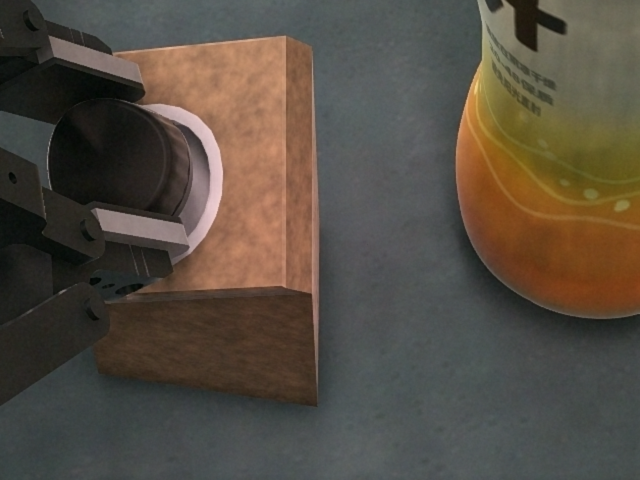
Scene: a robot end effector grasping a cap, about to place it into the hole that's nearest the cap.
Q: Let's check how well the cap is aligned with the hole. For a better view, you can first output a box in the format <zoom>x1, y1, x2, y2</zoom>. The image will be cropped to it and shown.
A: <zoom>0, 40, 310, 350</zoom>
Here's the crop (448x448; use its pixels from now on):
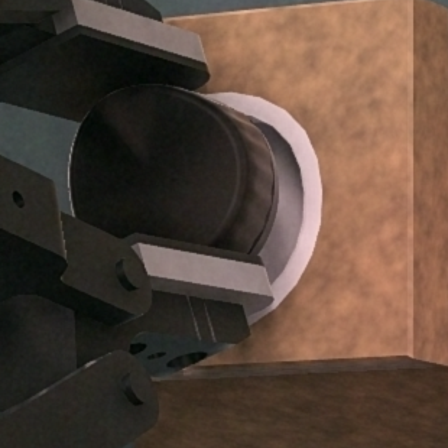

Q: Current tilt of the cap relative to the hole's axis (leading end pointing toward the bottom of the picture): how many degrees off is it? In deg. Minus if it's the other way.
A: 6

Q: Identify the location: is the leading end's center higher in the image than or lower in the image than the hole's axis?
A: Higher

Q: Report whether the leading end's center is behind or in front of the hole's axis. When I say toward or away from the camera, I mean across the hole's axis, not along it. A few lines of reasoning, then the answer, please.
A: Leading end at (186, 197), hole at (212, 211)
Gap along the axis ≈ 6.1 mm
Pushed straight in, it lands at (205, 202)
Its miss has a component of 8.7 px away from the viewer
Scale that way ≈ 5.46 px/mm
Offset = 8.7 / 5.46 = 1.6 mm
=> Behind

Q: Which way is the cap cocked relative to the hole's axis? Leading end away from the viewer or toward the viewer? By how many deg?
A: 9° away

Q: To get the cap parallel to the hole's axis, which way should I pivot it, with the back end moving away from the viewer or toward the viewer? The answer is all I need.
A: Away
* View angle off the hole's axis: 30°
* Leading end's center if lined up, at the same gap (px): (193, 206)
